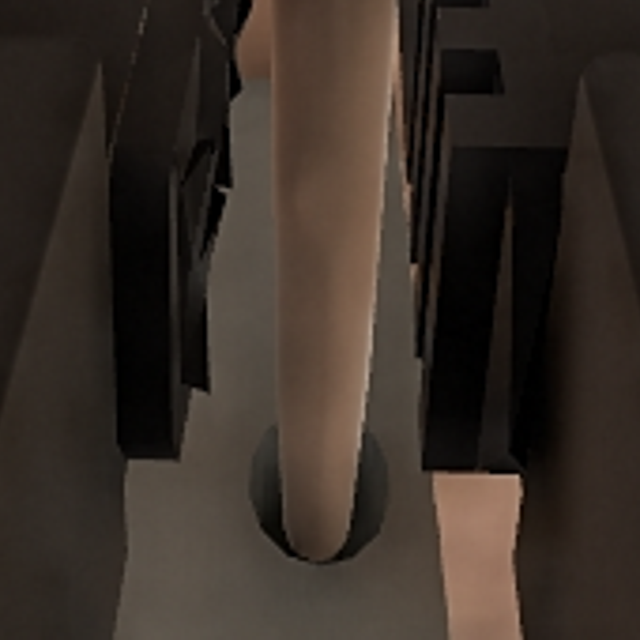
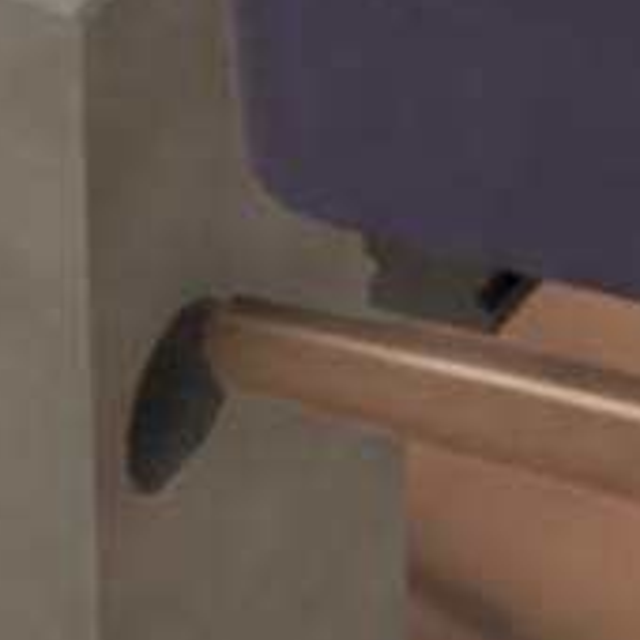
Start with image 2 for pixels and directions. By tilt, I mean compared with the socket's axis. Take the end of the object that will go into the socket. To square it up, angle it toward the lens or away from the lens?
Toward the lens
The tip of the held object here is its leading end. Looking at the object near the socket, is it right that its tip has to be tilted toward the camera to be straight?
Yes
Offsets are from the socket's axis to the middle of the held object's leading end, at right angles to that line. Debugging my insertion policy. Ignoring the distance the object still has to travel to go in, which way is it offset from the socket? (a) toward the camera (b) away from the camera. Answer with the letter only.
a
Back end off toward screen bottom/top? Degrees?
Toward screen top, 6°
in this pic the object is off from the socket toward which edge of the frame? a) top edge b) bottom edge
a
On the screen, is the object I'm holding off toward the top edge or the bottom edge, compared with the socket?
top
